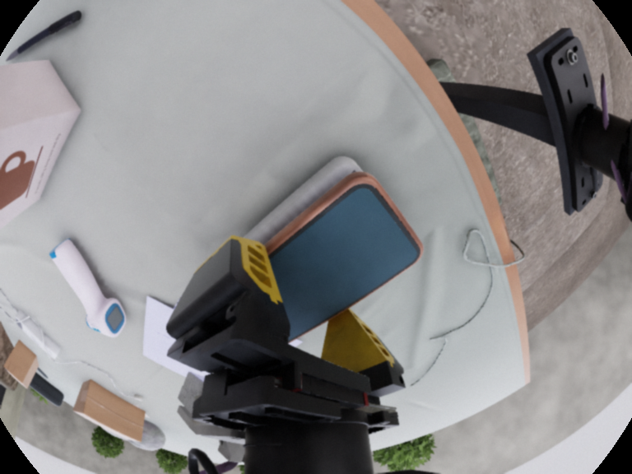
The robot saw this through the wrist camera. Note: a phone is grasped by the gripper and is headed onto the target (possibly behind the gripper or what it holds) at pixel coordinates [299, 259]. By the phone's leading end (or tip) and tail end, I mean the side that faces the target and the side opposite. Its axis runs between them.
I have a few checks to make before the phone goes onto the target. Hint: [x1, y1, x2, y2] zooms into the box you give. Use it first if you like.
[140, 84, 530, 474]
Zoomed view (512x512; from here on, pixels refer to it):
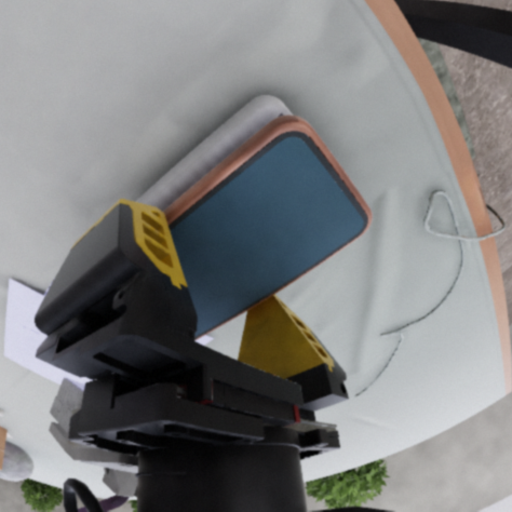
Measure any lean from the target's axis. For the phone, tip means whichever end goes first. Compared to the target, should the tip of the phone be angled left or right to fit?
Right.
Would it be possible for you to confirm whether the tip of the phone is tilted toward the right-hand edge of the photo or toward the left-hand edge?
It is tilted toward the left-hand edge.
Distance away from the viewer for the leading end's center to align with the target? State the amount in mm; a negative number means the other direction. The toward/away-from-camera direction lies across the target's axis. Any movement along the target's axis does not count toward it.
-8.6
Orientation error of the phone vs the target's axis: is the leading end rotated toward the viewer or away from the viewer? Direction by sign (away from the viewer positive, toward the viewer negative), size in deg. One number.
-1
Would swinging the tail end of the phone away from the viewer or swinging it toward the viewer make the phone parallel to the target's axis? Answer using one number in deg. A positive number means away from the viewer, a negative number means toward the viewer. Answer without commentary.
-1
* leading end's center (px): (211,259)
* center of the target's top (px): (209,229)
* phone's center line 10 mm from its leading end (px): (212,273)
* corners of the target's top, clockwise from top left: (93,260), (275,104), (345,191), (168,309)
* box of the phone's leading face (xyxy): [69, 102, 371, 344]
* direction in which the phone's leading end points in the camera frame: [-0.12, -0.56, 0.82]
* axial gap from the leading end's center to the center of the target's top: 14.8 mm
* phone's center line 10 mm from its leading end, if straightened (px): (211,273)
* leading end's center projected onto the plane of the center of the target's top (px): (210,241)
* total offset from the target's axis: 8.6 mm
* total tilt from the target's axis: 4°
